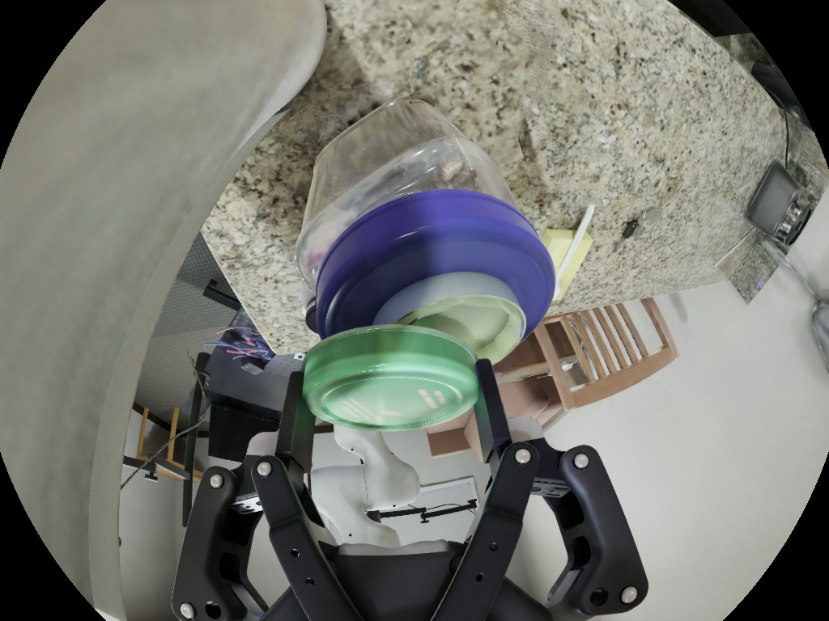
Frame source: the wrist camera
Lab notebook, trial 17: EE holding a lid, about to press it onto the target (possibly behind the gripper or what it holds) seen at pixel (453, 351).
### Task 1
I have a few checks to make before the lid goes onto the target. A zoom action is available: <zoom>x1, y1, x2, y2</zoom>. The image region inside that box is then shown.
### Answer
<zoom>180, 140, 590, 550</zoom>
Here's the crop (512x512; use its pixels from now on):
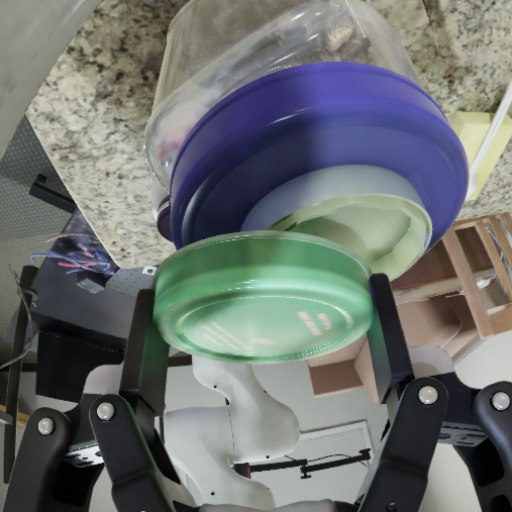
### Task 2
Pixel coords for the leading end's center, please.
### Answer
x=262, y=294
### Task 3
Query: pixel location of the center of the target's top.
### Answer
x=341, y=263
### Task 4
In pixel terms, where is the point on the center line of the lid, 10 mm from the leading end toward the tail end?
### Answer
x=263, y=321
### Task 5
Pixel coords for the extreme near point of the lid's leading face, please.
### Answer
x=235, y=230
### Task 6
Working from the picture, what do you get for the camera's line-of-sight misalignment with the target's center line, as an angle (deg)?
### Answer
61°
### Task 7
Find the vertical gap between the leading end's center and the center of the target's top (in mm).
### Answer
6 mm
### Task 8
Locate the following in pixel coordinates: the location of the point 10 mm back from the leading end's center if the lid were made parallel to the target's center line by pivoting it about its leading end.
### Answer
x=267, y=321
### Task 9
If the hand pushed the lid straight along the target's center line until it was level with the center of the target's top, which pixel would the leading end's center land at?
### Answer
x=260, y=279
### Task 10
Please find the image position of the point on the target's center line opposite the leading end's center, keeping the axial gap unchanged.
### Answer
x=345, y=278
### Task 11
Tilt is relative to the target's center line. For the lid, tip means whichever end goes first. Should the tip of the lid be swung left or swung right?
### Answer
It should be swung left.
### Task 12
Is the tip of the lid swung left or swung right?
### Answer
It's swung right.
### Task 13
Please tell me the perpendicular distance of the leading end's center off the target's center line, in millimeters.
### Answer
28 mm
